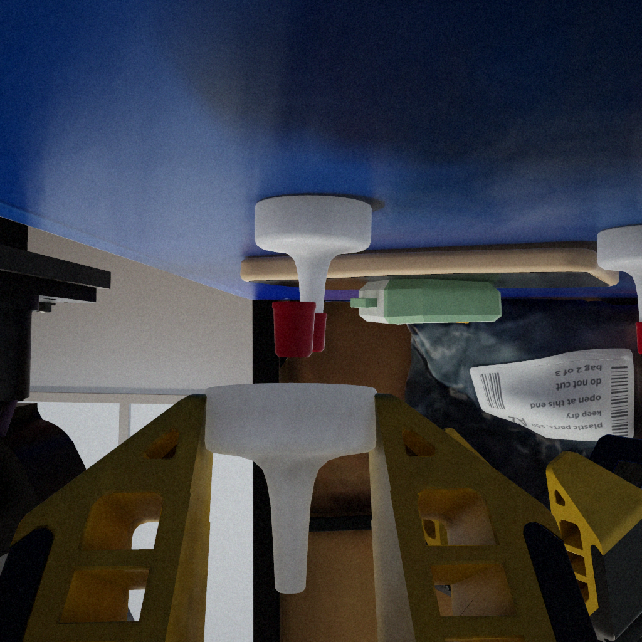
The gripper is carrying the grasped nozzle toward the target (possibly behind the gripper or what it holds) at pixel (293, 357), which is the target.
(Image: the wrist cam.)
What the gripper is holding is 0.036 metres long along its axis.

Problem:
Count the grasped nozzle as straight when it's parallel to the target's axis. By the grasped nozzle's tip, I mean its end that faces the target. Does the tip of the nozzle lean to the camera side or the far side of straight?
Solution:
It leans to the far side, by 8°.
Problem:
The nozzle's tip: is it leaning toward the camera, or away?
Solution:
away
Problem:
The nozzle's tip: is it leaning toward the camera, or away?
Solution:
away
